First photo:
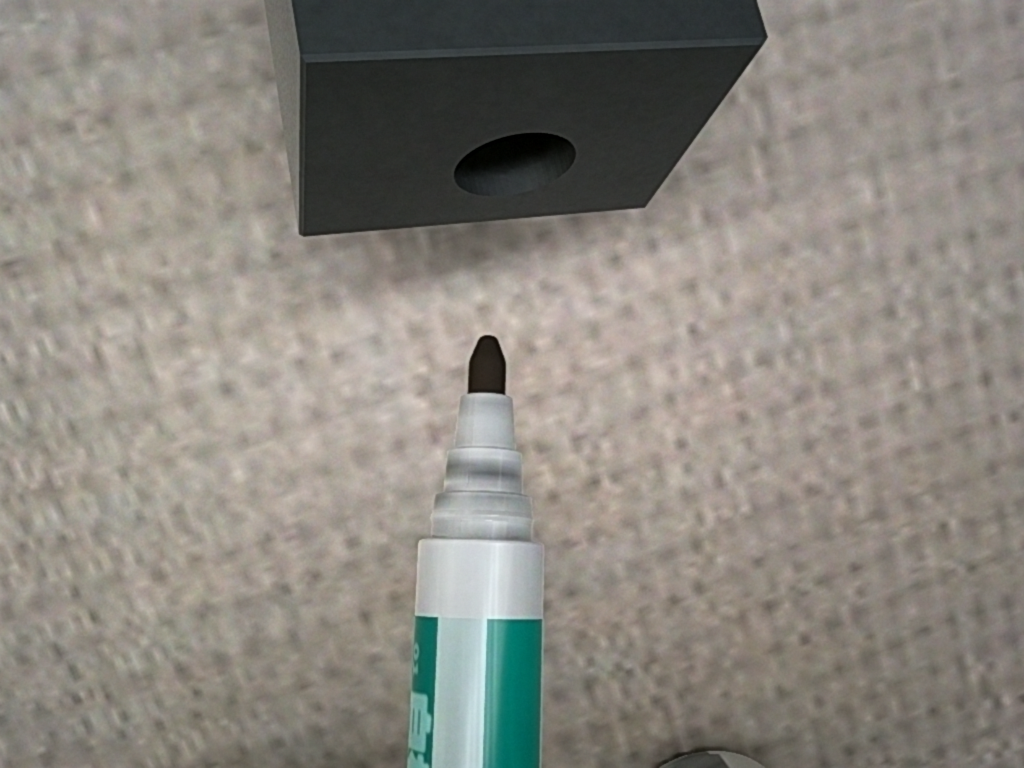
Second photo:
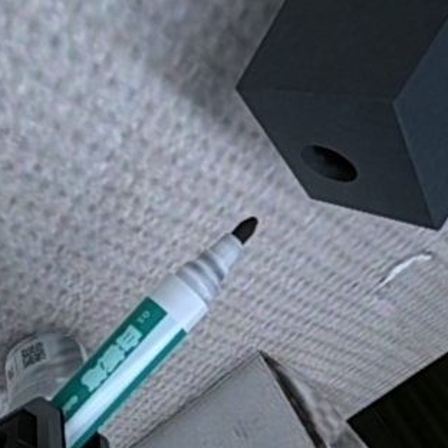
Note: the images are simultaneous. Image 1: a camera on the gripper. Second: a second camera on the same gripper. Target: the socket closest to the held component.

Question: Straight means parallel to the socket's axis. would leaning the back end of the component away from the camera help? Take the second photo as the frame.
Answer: yes

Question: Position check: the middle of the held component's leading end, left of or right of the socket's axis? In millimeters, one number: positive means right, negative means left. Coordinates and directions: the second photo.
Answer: -8.8

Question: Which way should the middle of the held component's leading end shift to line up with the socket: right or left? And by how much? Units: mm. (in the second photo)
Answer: right, 8.8 mm

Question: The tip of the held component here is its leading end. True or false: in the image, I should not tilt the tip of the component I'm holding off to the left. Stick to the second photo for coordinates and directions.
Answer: False

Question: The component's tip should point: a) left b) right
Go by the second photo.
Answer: a
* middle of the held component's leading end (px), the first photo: [488, 336]
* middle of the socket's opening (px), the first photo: [515, 166]
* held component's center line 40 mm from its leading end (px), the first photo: [477, 652]
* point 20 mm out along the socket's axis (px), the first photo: [545, 306]
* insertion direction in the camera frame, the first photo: [-0.19, -0.95, 0.26]
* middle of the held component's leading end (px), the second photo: [255, 218]
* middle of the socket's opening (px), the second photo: [328, 164]
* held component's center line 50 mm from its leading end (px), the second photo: [132, 352]
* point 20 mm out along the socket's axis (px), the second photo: [285, 231]
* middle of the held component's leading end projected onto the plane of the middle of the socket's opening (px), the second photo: [300, 146]
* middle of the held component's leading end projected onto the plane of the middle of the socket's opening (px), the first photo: [459, 191]

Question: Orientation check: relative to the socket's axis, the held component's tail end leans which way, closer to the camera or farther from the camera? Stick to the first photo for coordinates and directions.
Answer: farther

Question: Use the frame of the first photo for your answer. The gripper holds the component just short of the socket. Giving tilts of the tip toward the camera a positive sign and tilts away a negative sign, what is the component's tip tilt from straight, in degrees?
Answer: +2.2°
